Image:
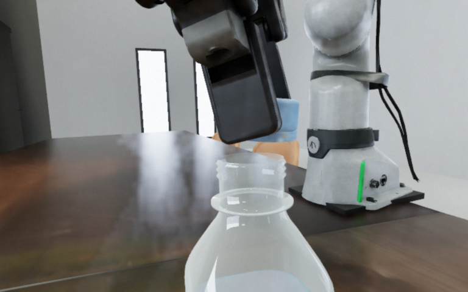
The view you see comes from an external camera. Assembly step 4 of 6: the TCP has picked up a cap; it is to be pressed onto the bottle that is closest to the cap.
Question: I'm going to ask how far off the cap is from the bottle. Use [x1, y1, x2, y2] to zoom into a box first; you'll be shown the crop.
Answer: [190, 90, 340, 240]
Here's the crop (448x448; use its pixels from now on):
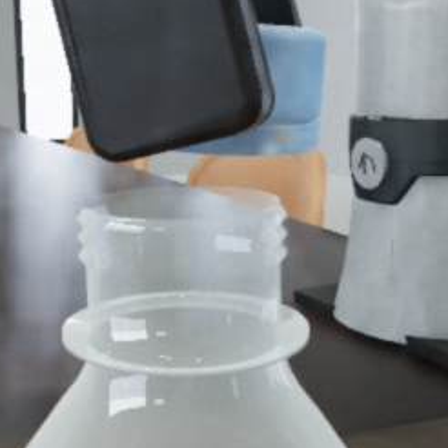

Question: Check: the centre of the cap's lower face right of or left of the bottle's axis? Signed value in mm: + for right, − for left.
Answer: 3.0

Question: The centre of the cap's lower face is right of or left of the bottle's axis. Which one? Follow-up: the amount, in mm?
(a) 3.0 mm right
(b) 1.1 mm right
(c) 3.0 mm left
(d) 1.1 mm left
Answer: a

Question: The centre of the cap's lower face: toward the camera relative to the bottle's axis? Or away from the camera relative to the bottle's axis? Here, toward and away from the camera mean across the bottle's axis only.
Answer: away

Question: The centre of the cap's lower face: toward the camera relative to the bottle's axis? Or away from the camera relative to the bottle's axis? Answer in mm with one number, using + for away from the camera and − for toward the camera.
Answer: 7.4

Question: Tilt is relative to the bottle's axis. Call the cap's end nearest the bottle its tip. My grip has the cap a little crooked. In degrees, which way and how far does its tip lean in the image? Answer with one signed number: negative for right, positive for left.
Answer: 6°

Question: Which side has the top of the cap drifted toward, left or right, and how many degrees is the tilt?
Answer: Right, 6°

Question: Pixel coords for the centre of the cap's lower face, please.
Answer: (202, 138)

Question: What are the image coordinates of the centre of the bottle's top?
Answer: (181, 205)

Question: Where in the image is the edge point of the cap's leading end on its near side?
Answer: (203, 155)

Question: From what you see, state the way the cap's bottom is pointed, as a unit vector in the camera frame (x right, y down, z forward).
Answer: [-0.06, 0.99, 0.16]

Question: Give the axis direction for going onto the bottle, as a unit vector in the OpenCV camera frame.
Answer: [0.03, 0.99, 0.13]

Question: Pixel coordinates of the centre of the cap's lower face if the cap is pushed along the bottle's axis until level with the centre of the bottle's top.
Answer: (203, 196)
